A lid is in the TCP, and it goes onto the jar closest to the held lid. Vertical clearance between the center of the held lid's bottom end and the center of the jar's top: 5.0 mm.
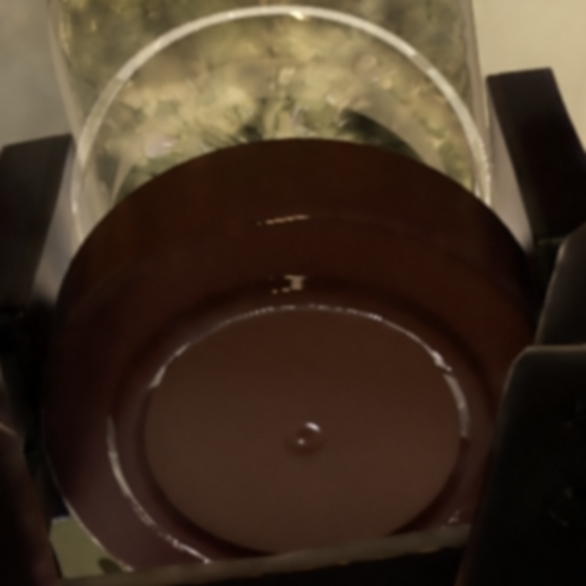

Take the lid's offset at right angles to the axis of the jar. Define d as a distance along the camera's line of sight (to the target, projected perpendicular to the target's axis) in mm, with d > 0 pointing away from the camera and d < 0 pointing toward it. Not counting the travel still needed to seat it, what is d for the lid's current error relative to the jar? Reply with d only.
7
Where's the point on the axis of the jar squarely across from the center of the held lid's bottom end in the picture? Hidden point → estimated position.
[282, 285]
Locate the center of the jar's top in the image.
[282, 256]
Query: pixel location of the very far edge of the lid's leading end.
[301, 536]
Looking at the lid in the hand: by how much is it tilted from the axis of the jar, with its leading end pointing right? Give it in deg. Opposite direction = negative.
-1
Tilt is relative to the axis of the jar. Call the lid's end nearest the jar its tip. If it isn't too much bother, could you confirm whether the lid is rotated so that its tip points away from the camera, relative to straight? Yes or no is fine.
No
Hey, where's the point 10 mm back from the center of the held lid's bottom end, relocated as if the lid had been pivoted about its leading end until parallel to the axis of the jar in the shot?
[302, 417]
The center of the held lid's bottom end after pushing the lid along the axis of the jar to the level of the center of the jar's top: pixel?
[301, 323]
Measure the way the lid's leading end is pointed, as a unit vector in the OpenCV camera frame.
[-0.06, -0.59, 0.80]
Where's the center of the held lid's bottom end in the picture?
[301, 353]
